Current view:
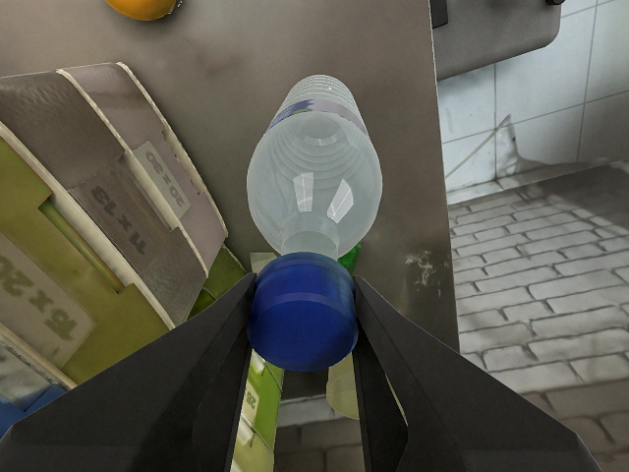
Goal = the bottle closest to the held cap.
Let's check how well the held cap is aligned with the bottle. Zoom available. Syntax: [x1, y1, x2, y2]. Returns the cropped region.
[190, 150, 420, 380]
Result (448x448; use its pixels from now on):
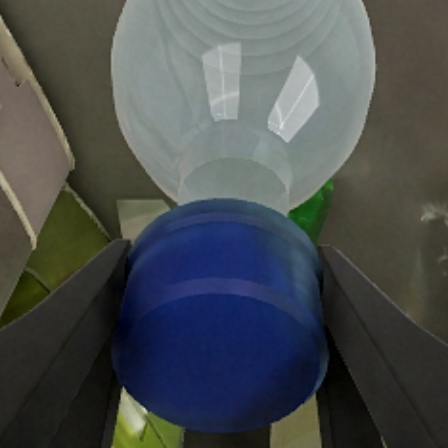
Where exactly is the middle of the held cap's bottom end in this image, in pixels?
[224, 280]
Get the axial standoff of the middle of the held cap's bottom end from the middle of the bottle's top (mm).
33.2 mm
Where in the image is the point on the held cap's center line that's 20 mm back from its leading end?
[219, 368]
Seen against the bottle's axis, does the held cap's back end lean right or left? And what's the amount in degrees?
Right, 1°
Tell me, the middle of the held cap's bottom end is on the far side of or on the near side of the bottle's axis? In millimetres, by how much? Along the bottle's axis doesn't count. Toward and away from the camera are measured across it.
Near side, 7.6 mm
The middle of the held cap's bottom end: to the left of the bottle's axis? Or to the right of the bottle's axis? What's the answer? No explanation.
Left
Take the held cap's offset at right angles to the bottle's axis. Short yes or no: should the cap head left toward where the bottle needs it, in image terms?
No
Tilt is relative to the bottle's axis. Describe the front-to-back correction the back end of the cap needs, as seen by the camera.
Leaning away from the camera
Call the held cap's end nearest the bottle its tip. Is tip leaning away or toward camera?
away
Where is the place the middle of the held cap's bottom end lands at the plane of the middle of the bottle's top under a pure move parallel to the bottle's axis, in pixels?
[232, 177]
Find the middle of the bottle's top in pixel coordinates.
[233, 205]
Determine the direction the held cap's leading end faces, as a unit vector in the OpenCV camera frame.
[0.01, -0.51, 0.86]
